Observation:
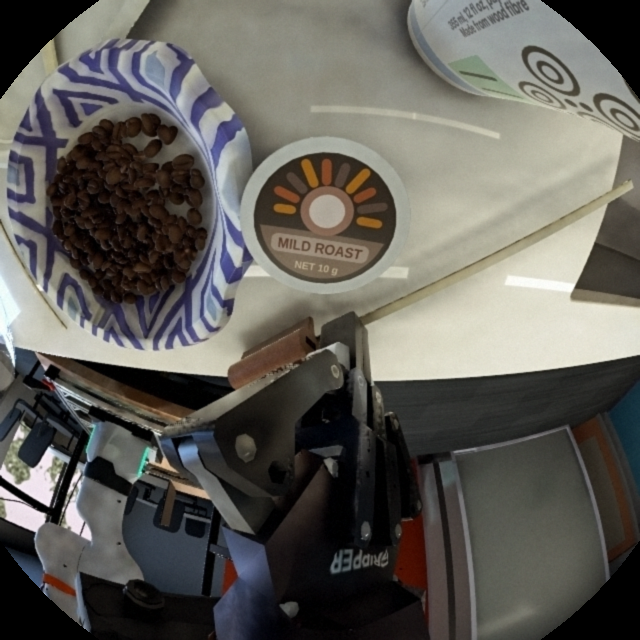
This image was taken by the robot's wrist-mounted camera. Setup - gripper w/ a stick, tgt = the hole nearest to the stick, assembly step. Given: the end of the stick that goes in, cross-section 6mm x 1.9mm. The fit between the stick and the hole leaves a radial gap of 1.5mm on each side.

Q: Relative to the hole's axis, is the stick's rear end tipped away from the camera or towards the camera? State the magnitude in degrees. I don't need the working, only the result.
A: 1° towards
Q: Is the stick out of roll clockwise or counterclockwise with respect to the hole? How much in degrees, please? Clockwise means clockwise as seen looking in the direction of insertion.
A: Can't tell exactly from this view: somewhere between 48° clockwise and 3° clockwise. I'd look again from closer, or from another side.
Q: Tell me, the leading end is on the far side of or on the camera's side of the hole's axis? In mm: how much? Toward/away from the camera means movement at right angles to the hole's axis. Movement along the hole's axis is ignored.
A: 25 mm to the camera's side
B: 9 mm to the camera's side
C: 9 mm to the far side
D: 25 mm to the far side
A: C
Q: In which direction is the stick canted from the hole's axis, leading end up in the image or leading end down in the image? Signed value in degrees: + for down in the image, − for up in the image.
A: -1
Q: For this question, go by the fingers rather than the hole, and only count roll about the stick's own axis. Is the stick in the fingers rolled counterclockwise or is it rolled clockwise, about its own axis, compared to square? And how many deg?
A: Unclear from this view: probably between 29° clockwise and 16° counterclockwise. I'd look again from closer, or from another side.
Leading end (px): [317, 340]
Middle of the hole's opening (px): [310, 343]
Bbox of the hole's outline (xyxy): [305, 335, 315, 351]
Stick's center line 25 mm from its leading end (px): [355, 323]
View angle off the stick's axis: 63°
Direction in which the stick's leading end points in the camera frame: [-0.81, 0.41, 0.41]
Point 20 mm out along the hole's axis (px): [341, 328]
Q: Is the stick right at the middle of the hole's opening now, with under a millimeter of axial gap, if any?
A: Yes
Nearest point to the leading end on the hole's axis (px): [311, 343]
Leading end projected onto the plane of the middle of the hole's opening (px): [317, 340]
